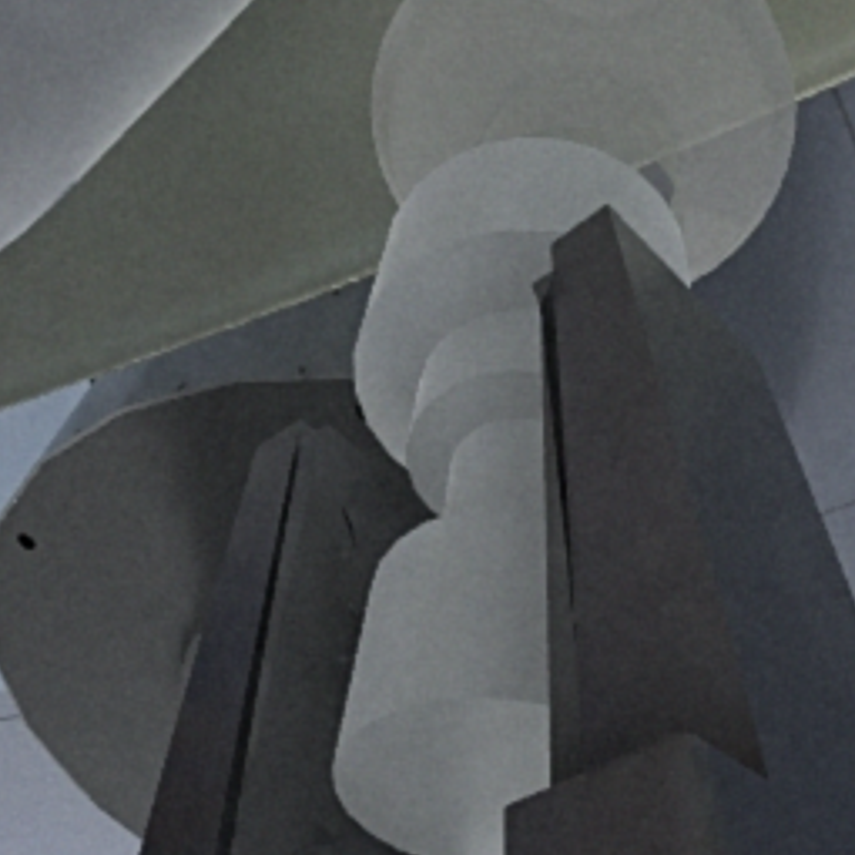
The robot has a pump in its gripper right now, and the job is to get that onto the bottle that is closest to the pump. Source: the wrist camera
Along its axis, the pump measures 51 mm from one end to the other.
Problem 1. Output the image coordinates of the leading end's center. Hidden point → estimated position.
(534, 272)

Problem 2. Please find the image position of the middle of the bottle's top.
(578, 168)

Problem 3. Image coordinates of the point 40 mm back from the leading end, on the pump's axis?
(518, 655)

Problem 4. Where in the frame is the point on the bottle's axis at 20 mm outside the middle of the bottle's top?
(569, 265)

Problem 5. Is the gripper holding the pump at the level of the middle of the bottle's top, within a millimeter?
No

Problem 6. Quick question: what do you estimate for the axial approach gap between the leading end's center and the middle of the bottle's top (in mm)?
18 mm

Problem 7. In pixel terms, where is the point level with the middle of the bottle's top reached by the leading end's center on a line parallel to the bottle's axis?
(548, 182)

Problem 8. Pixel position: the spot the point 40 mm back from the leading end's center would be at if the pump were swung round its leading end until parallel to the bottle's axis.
(480, 619)

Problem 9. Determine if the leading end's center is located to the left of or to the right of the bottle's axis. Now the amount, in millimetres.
Left, 3 mm

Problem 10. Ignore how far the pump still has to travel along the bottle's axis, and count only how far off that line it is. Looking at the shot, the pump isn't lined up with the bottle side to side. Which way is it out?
Left

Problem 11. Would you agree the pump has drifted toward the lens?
No

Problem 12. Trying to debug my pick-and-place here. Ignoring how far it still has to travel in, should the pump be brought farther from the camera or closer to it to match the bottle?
Closer

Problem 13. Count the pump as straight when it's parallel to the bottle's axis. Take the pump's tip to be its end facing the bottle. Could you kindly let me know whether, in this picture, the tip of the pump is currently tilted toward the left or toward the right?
The tip is tilted toward the left.

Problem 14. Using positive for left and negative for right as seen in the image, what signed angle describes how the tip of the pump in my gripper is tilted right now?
3°

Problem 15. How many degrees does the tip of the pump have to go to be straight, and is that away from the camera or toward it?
4°, away from the camera

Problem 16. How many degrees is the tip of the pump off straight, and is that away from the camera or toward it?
4°, toward the camera
